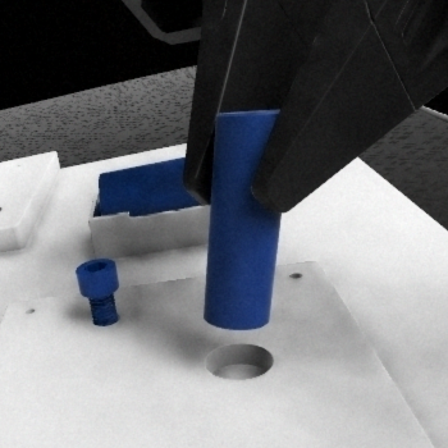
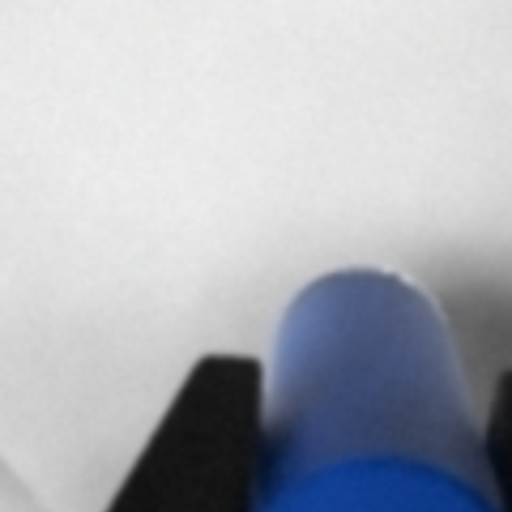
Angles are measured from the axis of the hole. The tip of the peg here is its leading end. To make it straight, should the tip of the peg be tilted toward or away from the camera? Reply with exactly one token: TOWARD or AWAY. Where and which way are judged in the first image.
AWAY
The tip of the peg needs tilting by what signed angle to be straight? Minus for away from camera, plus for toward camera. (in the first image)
-10.0°
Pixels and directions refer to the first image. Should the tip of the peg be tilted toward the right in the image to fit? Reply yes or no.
yes
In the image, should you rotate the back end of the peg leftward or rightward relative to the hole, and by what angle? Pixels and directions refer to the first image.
Leftward, 7.2°
